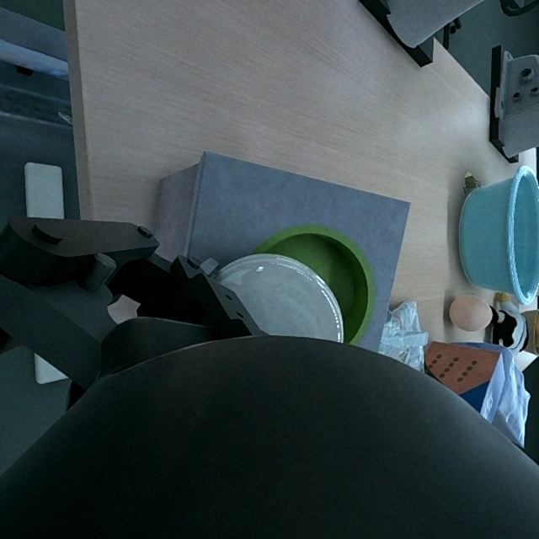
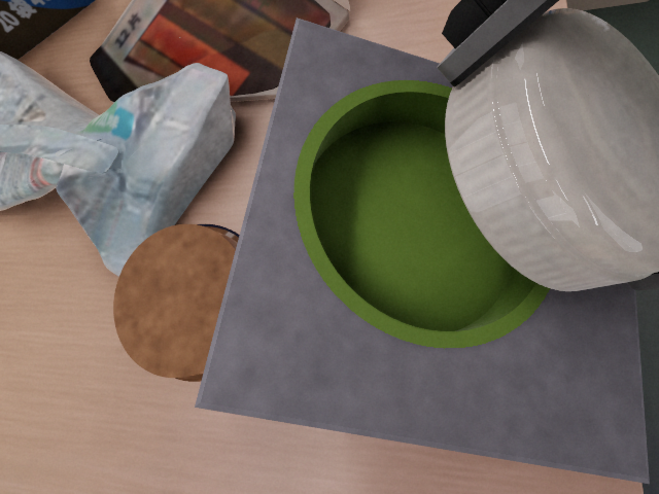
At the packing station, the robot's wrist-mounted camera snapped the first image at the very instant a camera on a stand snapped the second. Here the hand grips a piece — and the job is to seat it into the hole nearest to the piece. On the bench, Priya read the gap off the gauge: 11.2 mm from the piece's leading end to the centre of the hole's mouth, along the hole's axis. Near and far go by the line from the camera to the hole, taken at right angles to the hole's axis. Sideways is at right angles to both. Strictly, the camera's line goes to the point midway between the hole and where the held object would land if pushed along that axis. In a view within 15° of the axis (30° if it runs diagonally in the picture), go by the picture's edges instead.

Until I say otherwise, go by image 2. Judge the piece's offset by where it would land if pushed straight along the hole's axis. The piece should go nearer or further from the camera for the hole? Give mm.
Nearer, 25.8 mm.
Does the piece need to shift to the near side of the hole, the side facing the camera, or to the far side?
near
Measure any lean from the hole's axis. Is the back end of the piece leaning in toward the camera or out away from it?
away
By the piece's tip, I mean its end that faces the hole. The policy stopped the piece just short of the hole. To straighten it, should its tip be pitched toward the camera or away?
Its tip should be pitched away from the camera.
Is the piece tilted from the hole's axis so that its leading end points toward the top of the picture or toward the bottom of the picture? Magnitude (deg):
up, 9°
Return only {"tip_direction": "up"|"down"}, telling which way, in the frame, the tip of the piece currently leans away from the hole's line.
{"tip_direction": "up"}
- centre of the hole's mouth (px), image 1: [308, 301]
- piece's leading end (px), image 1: [266, 323]
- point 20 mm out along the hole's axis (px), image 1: [323, 310]
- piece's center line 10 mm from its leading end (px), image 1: [266, 329]
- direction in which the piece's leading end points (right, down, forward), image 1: [-0.02, -0.13, 0.99]
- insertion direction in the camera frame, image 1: [-0.27, -0.13, 0.95]
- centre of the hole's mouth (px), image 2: [436, 201]
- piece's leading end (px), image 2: [539, 169]
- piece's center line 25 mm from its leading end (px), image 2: [634, 124]
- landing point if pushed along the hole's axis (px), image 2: [514, 186]
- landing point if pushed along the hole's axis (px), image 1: [260, 317]
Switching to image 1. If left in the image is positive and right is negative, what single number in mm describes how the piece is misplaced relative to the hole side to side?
+26.9 mm
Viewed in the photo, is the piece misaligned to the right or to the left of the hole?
Left
